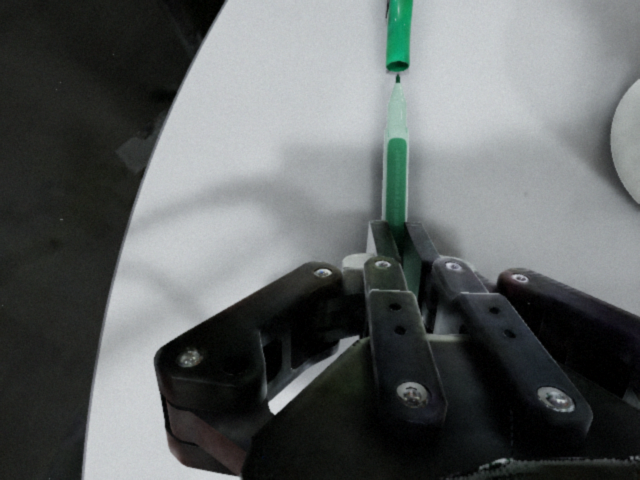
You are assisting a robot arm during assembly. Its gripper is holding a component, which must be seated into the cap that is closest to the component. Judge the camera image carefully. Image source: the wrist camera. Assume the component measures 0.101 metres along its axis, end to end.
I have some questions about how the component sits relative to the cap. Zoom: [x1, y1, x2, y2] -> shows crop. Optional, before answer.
[340, 30, 440, 130]
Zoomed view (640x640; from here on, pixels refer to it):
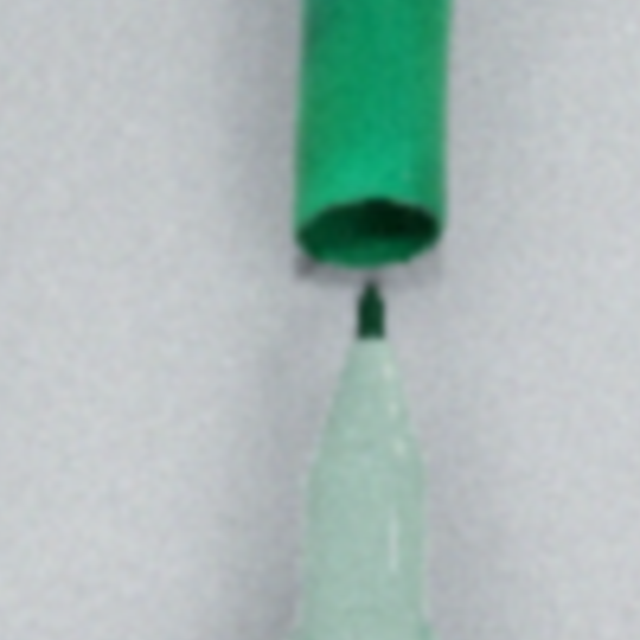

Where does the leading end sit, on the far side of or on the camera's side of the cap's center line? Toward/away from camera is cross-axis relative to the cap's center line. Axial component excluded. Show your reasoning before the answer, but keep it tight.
Leading end at (371, 274), cap at (368, 233)
Gap along the axis ≈ 3.8 mm
Pushed straight in, it lands at (372, 219)
Its miss has a component of 13.5 px towards the camera
Scale that way ≈ 7.25 px/mm
Offset = 13.5 / 7.25 = 1.9 mm
Final answer: Camera's side

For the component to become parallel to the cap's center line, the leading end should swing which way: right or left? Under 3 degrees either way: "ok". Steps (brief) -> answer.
Leading end at (371, 274)
20 mm back along its center line: (364, 566)
If it were straight, that would be at (368, 568)
The difference has a component of 4.0 px left
At about 15.44 px/mm, that's 4.0 / 15.44 = 0.3 mm
Its back end leans asin(0.3 / 20) = 1° that way, so its leading end points right
Final answer: ok
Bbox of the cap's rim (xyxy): [301, 200, 436, 264]
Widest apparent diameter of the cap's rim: 135 px
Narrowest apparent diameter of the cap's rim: 64 px
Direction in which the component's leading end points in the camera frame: [0.04, -1.00, 0.08]
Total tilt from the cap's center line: 1 degree
